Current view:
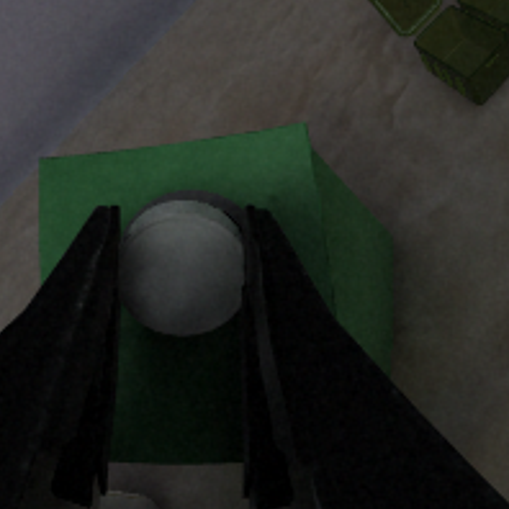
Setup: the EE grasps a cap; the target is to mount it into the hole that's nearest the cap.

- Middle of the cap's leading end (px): (183, 259)
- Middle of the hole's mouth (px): (188, 261)
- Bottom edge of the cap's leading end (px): (183, 313)
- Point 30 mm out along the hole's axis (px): (157, 258)

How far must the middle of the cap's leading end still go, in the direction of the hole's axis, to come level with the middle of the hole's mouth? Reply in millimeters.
Hard to tell when looking along the axis: roughly 3 to 16 mm. A look from the side would settle it.
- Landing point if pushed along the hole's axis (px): (189, 259)

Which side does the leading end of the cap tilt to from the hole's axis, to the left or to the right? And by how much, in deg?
Left, 10°

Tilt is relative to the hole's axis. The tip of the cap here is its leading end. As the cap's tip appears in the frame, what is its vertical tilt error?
Tip tilted up

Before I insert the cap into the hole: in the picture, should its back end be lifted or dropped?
Lifted
